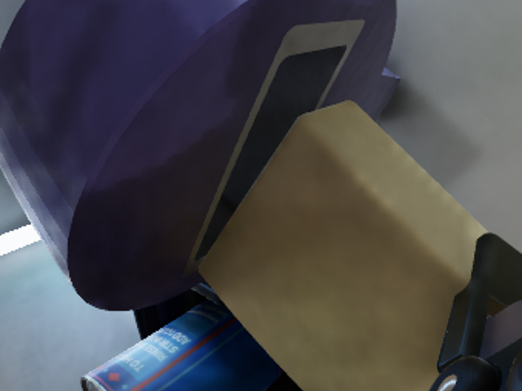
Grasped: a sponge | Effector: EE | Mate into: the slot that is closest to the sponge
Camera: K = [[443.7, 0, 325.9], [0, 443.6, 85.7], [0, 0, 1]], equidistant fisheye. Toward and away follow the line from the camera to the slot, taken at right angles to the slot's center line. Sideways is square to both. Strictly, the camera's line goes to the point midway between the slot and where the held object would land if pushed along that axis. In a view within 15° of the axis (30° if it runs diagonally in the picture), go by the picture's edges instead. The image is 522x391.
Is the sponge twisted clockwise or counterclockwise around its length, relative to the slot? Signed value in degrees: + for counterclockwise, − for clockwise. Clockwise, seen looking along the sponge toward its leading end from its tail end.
-1

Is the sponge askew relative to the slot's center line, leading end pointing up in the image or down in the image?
up

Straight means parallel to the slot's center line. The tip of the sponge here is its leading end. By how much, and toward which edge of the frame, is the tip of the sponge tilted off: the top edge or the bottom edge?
6° toward the top edge

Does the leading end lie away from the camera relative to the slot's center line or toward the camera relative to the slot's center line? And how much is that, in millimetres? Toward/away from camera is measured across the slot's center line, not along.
away, 4.4 mm
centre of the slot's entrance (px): (263, 163)
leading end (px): (264, 193)
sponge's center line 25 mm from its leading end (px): (327, 262)
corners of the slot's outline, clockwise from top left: (283, 56), (349, 44), (252, 226), (192, 263)
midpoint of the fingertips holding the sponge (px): (428, 315)
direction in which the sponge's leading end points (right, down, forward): [-0.67, -0.66, 0.33]
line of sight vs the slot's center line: 70°
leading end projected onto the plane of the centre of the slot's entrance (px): (253, 182)
